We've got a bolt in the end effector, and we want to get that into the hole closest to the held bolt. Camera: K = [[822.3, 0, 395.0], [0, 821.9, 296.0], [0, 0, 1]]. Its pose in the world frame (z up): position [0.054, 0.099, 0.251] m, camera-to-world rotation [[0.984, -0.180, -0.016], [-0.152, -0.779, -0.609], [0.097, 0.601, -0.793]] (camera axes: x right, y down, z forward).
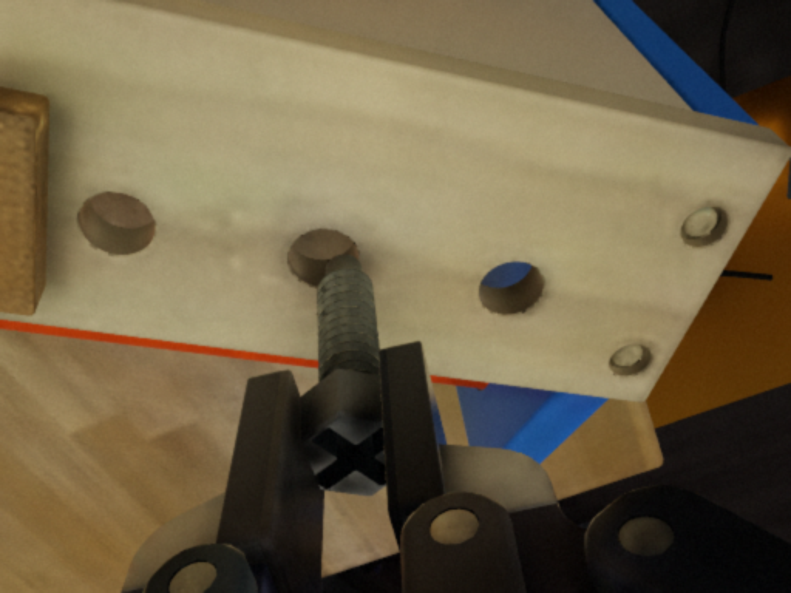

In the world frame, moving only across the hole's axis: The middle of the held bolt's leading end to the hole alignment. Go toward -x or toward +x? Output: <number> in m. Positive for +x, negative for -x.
-0.004

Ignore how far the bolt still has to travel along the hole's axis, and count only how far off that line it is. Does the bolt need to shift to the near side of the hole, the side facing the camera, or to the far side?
near

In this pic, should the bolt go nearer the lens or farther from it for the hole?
Nearer

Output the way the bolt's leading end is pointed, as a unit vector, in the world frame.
[0.01, -0.01, -1.00]

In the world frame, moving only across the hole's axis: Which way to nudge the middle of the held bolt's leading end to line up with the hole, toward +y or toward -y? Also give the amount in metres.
0.003 m +y

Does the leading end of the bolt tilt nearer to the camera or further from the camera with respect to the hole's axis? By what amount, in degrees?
1° further

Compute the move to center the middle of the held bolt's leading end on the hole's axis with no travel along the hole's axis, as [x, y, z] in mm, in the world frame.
[-3.5, 2.7, 0.0]

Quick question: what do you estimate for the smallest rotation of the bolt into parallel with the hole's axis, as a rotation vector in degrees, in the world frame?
[1, 1, 0]
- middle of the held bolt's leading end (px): (343, 268)
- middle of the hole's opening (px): (323, 259)
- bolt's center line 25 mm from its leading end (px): (348, 347)
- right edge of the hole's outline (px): (358, 257)
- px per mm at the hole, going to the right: 5.0
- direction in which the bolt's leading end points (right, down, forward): [-0.09, -0.59, 0.80]
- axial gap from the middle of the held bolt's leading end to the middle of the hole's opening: 0.000 m
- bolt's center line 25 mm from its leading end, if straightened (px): (350, 348)
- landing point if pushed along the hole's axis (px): (343, 267)
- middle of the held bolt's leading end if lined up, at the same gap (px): (324, 260)
